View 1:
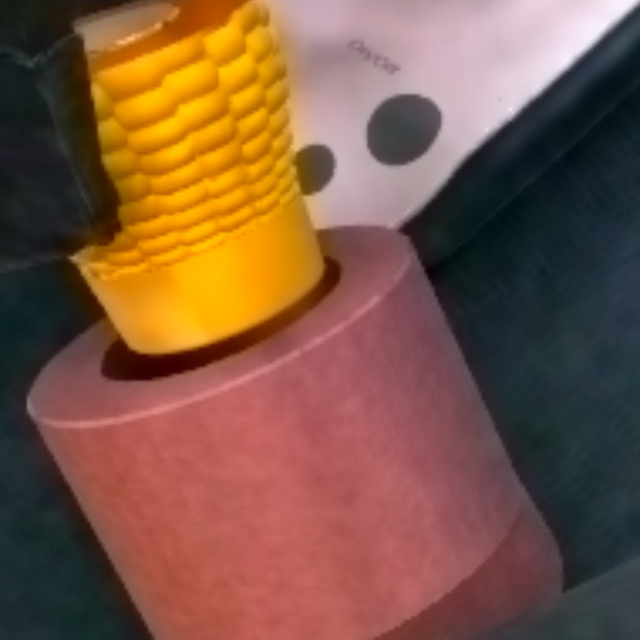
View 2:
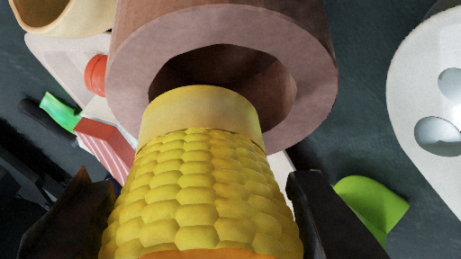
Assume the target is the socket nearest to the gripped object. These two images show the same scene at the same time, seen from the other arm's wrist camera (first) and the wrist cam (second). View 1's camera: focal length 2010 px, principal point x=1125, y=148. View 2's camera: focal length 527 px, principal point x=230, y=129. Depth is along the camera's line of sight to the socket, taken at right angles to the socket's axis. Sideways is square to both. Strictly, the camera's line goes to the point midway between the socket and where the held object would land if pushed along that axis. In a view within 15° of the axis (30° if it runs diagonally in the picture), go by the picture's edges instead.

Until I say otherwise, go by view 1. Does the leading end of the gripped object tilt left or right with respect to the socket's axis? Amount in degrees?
left, 1°
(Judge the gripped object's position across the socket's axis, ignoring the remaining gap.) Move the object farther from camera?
Yes
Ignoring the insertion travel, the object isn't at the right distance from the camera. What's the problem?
It's too close to the camera.
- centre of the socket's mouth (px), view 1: x=223, y=316
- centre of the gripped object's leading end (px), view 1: x=229, y=305
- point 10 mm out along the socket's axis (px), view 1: x=191, y=252
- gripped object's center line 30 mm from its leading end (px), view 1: x=134, y=102
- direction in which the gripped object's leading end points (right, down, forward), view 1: [0.24, 0.90, 0.38]
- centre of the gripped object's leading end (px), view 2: x=200, y=121
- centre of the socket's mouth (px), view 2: x=222, y=98
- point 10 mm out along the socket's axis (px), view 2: x=223, y=134
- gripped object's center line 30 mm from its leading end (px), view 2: x=201, y=245
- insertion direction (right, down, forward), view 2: [-0.04, -0.79, 0.61]
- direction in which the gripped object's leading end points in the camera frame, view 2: [-0.04, -0.80, 0.60]
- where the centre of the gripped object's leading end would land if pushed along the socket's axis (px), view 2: x=200, y=110
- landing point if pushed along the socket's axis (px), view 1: x=238, y=325
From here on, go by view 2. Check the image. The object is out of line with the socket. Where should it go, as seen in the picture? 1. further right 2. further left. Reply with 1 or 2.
1
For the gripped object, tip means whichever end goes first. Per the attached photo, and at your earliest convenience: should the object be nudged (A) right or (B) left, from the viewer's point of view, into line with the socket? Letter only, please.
A
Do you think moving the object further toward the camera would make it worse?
No
